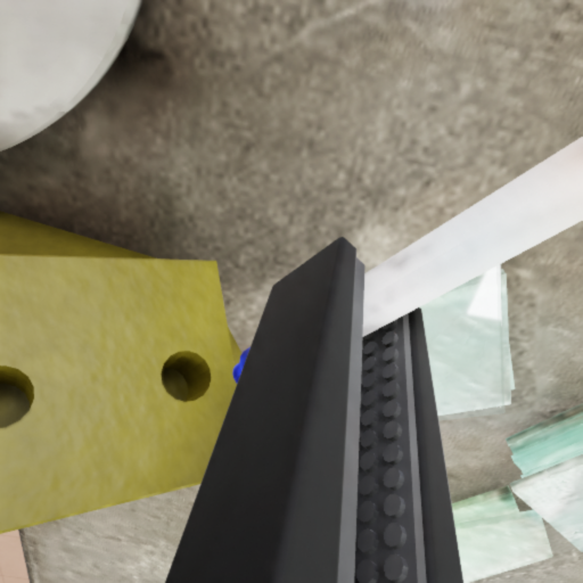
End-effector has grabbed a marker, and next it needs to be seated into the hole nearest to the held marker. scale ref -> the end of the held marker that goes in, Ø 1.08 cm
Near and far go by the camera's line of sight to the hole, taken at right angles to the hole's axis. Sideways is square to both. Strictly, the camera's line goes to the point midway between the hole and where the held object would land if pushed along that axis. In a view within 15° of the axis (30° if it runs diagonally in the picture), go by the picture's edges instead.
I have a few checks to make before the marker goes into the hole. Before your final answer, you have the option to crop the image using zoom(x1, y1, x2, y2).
zoom(110, 300, 310, 500)
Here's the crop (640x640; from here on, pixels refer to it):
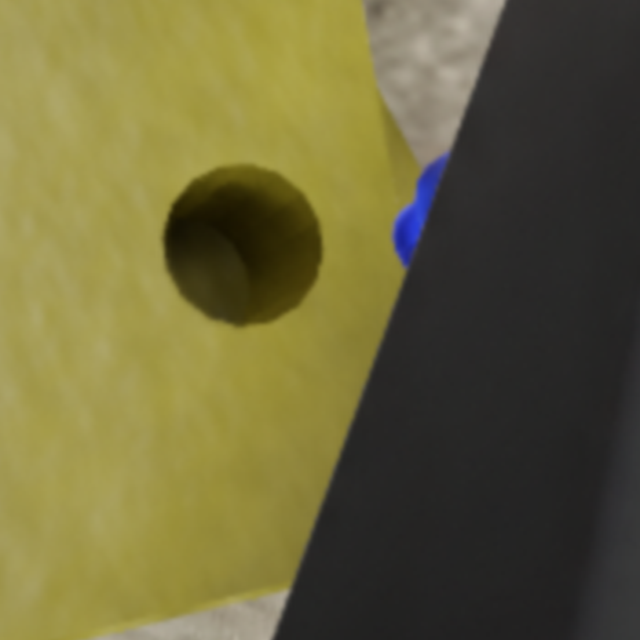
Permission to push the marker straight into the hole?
No. Swing the marker's rear end 18° closer to the camera, pivoting on its leading end. Move the marker 8 mm up in the image and 5 mm closer to the camera. Then guide it straight in.
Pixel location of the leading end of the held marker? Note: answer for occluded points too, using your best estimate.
(426, 244)
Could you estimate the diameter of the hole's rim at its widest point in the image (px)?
165 px
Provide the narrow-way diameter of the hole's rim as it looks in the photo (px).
156 px
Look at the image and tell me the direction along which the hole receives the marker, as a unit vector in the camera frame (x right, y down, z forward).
[-0.50, 0.37, 0.78]
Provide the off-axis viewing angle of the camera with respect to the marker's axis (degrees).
45°
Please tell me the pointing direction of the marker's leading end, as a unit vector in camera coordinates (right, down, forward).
[-0.68, 0.47, 0.56]
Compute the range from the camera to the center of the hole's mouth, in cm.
13.4 cm
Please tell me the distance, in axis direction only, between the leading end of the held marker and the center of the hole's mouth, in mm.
20 mm
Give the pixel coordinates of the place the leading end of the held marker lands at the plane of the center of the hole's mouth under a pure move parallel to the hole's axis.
(334, 292)
